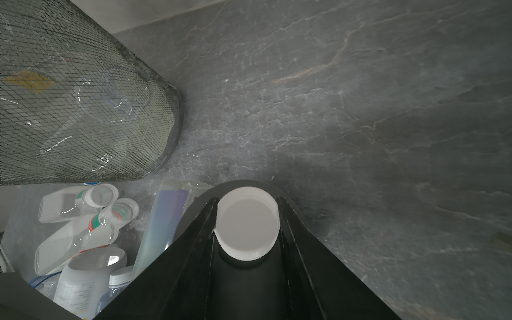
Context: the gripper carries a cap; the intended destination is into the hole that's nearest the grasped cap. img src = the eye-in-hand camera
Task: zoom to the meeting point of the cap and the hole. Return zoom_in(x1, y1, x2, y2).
zoom_in(180, 180, 320, 320)
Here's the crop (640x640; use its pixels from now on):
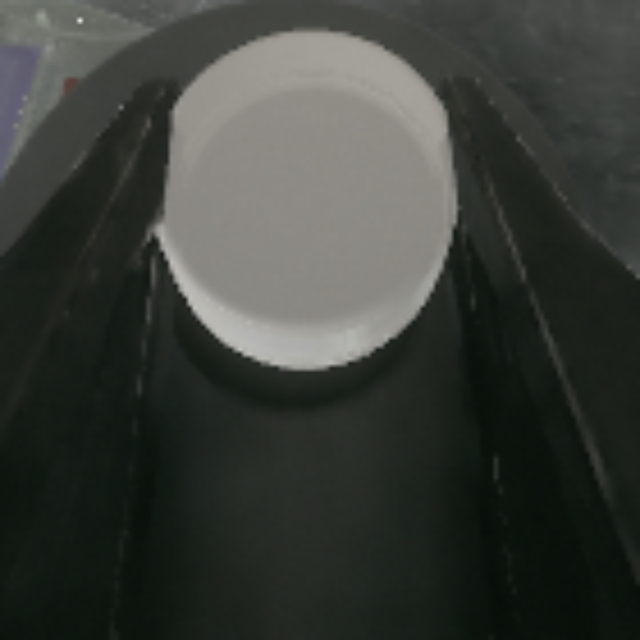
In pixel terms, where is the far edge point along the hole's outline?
(316, 122)
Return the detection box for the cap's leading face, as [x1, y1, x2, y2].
[169, 81, 448, 368]
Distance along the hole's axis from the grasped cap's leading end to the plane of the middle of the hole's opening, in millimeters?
17.5 mm
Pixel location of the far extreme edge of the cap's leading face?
(326, 81)
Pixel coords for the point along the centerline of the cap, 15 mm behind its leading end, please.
(307, 160)
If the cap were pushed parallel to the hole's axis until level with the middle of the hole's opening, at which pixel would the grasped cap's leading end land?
(303, 248)
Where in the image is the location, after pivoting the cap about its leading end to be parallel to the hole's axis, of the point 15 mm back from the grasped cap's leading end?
(316, 158)
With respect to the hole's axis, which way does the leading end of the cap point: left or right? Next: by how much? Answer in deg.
right, 5°
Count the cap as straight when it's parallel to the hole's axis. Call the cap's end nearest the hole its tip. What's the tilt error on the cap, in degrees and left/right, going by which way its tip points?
5° right
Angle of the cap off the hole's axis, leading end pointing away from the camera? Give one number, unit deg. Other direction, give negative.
2
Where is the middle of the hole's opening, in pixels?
(298, 246)
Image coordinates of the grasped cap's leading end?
(310, 205)
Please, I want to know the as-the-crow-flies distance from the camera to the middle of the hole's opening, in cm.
12.6 cm
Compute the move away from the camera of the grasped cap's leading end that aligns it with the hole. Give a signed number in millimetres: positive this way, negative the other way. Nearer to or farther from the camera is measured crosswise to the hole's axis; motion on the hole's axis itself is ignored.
0.2
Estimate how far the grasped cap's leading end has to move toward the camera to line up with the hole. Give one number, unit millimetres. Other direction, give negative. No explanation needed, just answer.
-0.2
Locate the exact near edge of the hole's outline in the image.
(275, 410)
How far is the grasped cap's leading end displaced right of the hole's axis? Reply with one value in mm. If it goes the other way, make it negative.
0.9
